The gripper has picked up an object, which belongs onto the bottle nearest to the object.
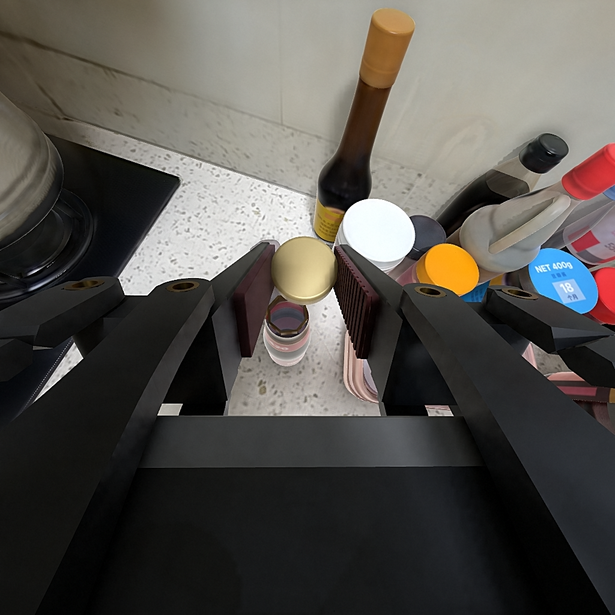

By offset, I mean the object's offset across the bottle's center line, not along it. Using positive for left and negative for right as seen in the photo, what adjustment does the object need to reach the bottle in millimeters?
+7.7 mm

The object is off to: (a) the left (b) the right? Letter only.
b

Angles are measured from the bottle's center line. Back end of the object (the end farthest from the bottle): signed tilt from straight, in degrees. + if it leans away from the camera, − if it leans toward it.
-9°

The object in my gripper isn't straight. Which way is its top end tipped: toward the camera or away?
Toward the camera.

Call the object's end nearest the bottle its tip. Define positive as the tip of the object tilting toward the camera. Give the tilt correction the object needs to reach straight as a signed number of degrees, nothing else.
9

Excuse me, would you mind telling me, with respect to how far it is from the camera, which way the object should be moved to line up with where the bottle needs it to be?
Nearer the camera

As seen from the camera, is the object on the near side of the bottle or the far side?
far

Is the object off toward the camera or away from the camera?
away from the camera
